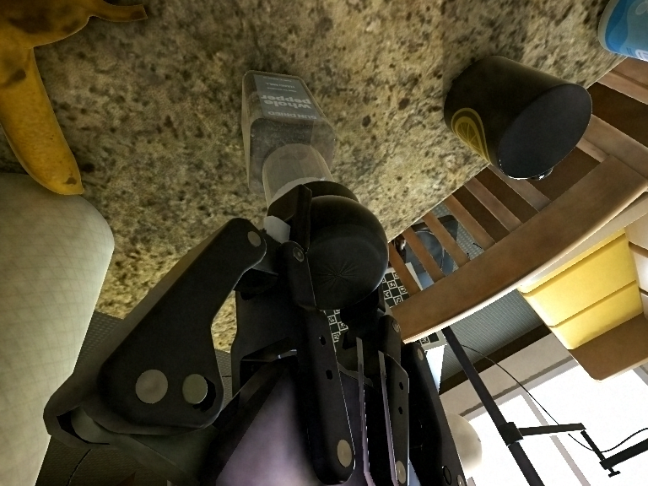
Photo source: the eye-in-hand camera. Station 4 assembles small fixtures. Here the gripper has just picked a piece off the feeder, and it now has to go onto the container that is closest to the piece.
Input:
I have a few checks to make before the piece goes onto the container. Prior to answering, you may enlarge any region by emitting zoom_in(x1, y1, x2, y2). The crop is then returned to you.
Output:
zoom_in(210, 120, 410, 320)
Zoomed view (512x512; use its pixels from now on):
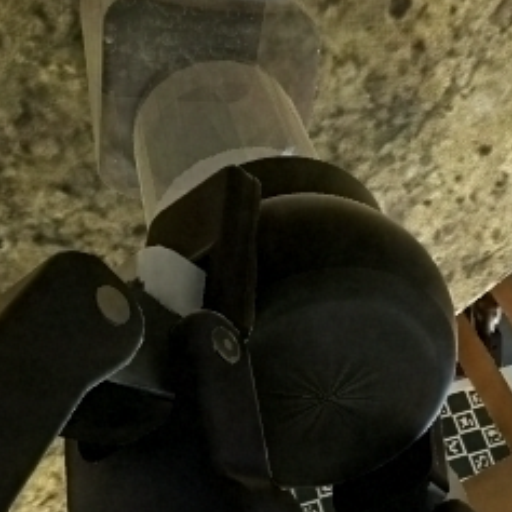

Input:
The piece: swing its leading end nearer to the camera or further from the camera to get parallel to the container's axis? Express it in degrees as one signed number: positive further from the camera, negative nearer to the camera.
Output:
-6

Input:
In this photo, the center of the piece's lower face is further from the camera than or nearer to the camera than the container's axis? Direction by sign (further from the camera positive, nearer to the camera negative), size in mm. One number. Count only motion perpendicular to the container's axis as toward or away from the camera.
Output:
-0.6

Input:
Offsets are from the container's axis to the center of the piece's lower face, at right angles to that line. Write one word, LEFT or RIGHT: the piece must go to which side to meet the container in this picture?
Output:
LEFT

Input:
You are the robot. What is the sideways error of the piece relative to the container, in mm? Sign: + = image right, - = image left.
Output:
+3.8 mm

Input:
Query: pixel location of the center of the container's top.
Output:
(246, 232)

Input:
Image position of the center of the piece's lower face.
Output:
(276, 263)

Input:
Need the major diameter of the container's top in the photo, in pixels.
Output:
193 px

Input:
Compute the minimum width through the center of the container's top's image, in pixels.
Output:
156 px

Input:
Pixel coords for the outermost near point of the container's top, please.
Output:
(219, 151)

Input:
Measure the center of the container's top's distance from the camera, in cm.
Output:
18.5 cm

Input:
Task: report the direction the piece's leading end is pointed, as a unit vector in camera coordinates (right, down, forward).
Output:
[-0.21, -0.56, 0.80]

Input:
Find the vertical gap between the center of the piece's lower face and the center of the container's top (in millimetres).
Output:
14.0 mm

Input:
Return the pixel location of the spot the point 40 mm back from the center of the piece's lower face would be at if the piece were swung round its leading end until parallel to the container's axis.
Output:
(326, 404)

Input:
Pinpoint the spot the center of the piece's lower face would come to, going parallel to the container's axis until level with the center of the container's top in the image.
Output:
(263, 224)
